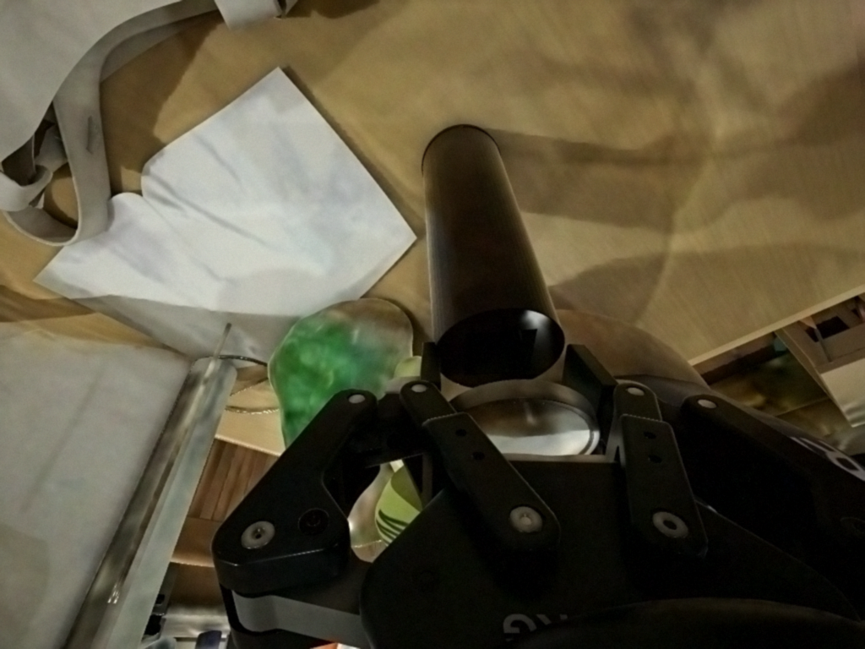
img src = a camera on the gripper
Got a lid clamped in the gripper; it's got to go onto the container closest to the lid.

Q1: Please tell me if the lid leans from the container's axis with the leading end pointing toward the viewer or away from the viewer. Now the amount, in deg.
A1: 4° away
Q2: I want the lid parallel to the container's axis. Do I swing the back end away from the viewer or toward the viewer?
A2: Away
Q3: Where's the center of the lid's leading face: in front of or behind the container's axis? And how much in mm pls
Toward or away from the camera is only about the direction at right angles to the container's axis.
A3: 0.8 mm in front
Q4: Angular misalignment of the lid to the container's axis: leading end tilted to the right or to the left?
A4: Right
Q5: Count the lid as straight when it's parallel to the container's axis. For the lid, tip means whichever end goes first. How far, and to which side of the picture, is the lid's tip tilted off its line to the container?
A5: 3° to the right
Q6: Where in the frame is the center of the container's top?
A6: (498, 353)
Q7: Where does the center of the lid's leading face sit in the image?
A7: (513, 426)
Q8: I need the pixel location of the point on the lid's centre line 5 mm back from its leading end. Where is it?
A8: (514, 439)
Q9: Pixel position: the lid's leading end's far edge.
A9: (519, 462)
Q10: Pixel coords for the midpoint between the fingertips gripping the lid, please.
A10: (500, 360)
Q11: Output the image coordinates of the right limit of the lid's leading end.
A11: (595, 418)
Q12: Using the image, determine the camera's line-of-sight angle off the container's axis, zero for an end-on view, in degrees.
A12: 53
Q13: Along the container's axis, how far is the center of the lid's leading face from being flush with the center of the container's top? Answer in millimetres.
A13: 33.7 mm
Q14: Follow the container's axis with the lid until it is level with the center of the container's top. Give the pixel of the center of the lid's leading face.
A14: (498, 352)
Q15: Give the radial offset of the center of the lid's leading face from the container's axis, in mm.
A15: 0.8
